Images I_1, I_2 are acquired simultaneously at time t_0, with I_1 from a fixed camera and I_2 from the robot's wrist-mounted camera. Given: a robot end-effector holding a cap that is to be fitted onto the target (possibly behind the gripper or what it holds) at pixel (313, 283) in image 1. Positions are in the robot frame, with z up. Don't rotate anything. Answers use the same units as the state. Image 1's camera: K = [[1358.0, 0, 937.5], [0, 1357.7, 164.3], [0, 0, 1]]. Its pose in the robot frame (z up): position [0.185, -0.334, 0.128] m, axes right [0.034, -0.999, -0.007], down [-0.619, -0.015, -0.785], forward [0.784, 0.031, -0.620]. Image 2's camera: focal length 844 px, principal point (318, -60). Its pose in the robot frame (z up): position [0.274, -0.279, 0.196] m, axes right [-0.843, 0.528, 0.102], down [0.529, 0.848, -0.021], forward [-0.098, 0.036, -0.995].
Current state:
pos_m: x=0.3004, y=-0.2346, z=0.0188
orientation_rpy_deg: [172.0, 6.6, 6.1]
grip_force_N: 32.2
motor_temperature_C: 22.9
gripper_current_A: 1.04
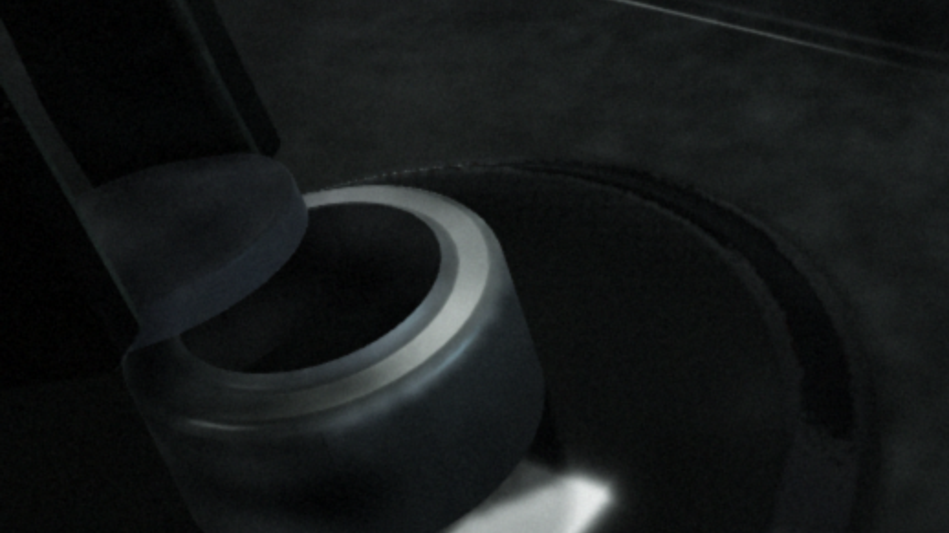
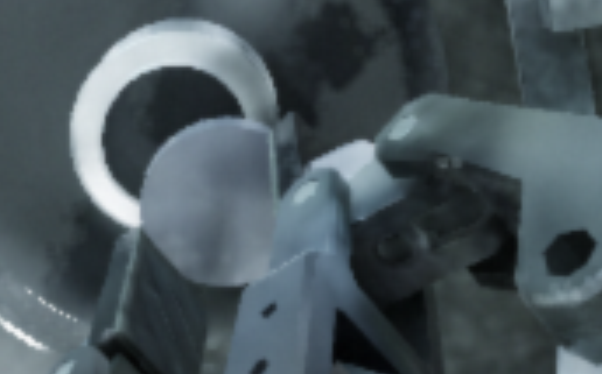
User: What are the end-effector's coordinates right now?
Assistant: x=0.3004, y=-0.2346, z=0.0188
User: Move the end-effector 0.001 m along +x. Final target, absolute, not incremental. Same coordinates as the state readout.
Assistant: x=0.3014, y=-0.2346, z=0.0188
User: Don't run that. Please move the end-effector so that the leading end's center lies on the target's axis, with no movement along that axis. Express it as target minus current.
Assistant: x=0.0032, y=-0.0156, z=0.0000
